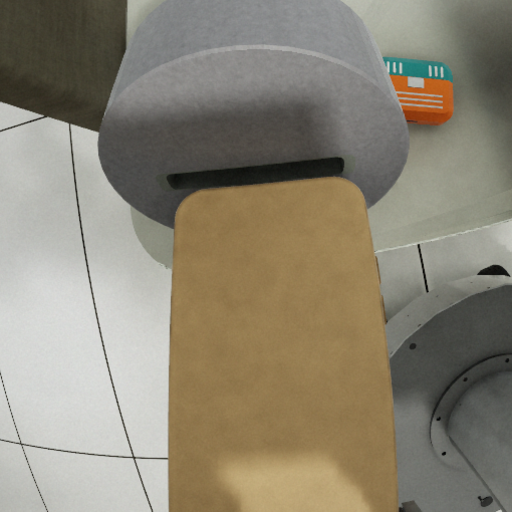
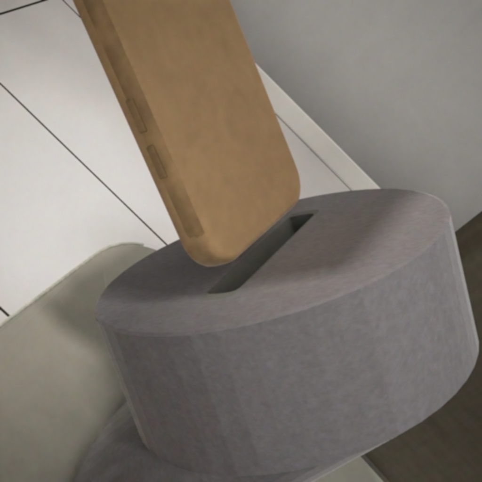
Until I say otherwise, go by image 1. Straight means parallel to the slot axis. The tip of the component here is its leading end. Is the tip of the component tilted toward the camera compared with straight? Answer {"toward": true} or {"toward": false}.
{"toward": true}
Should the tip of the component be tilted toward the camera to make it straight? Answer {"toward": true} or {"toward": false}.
{"toward": false}
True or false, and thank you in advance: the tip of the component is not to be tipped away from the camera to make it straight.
False
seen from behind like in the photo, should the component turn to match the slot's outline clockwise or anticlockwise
anticlockwise
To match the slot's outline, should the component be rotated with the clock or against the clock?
against
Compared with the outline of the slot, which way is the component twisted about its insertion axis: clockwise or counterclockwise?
It's twisted clockwise.
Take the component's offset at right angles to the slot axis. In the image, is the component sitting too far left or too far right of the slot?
Right
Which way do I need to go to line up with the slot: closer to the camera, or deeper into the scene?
Deeper into the scene.
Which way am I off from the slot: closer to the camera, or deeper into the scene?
Closer to the camera.
